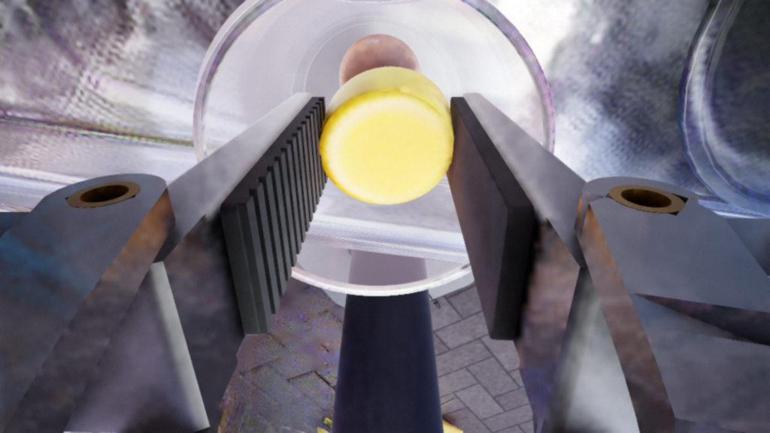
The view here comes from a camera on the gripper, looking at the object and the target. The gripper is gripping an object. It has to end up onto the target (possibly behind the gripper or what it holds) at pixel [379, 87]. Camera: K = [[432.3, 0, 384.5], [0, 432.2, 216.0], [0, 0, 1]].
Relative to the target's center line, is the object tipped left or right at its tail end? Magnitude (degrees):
0.2° right

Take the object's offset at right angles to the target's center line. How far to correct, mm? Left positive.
2.6 mm

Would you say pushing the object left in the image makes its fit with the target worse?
No

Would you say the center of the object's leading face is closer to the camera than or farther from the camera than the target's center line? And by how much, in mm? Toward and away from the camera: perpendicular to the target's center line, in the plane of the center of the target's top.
4.4 mm farther

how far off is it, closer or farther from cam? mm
farther, 4.4 mm

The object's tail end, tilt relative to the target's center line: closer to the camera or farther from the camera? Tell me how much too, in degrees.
6.9° farther

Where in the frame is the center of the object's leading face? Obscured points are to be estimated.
(387, 125)

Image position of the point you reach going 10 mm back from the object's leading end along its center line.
(387, 145)

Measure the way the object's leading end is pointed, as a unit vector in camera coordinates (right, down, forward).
[0.01, -0.66, 0.75]

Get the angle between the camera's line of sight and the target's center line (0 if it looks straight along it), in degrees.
17.6

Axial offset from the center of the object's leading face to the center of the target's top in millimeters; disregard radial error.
16.7 mm

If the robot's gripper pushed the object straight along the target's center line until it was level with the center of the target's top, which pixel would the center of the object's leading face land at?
(387, 102)

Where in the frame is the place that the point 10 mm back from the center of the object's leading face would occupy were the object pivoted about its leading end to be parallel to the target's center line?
(387, 141)
